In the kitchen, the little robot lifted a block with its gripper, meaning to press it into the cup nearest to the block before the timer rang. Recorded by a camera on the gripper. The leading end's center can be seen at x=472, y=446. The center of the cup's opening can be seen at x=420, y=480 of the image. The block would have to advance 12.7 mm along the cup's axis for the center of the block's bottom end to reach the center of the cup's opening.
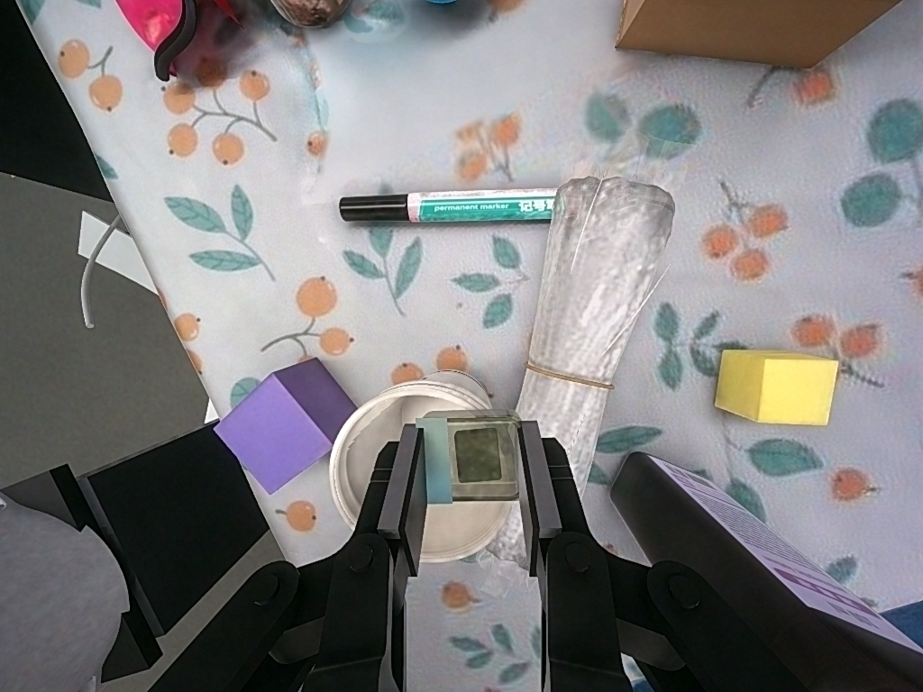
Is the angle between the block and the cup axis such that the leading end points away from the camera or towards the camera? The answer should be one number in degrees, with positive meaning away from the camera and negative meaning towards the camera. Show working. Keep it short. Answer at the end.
If it were straight, the block would be seen about 23° from end-on
It's seen about 18° from end-on
Its tail end leans 23 - 18 = 5° towards the camera, so its leading end points away from the camera
So: 5

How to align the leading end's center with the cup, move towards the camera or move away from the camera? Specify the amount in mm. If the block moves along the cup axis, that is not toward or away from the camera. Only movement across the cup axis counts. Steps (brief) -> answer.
Leading end at x=472, y=446, cup at x=420, y=480
Gap along the axis ≈ 12.7 mm
Pushed straight in, it lands at x=474, y=433
Its miss has a component of 60.1 px towards the camera
Scale that way ≈ 2.39 px/mm
Offset = 60.1 / 2.39 = 25.1 mm
So: away, 25.1 mm
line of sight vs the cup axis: 30°
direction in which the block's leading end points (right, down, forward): [0.07, -0.03, 1.00]
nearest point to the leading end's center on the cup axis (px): x=414, y=497
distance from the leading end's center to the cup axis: 29.5 mm
